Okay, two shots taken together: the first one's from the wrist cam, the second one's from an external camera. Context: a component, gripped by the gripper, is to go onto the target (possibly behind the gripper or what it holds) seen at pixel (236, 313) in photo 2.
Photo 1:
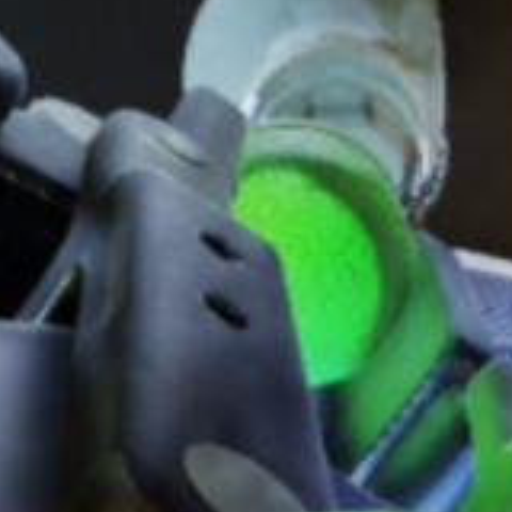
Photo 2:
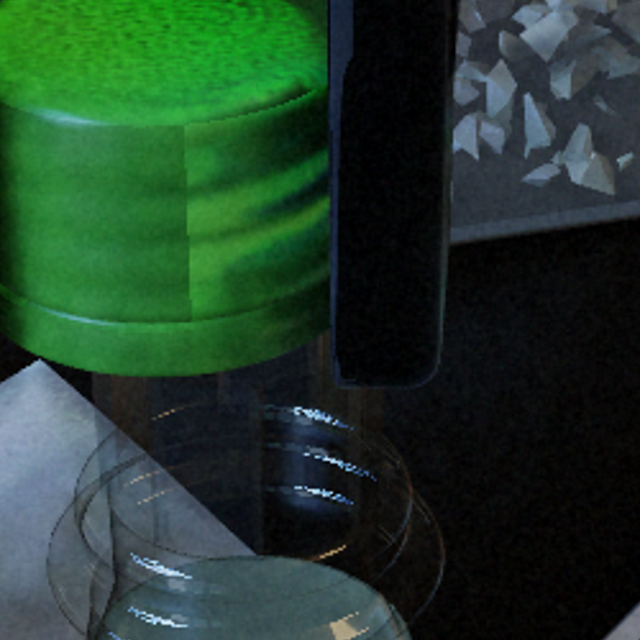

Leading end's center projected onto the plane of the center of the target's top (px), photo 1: (290, 215)
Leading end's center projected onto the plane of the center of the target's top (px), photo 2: (173, 351)
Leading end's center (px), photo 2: (169, 278)
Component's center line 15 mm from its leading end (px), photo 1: (292, 271)
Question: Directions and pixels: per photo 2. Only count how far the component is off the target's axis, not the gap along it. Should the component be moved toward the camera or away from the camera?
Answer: away from the camera
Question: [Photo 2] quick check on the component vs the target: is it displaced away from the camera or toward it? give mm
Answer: toward the camera, 4.7 mm
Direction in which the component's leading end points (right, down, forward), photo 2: [0.05, 0.82, 0.57]
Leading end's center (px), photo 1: (290, 229)
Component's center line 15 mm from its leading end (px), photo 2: (159, 68)
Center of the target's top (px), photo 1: (342, 197)
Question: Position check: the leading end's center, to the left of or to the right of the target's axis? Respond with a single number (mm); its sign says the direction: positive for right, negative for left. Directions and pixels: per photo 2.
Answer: -4.4
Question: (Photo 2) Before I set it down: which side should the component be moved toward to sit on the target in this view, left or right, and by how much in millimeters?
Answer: Right, 4.4 millimeters
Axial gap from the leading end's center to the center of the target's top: 5.7 mm
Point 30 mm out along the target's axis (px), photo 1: (353, 281)
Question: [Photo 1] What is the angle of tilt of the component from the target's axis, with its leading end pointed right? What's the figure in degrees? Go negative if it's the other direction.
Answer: -1
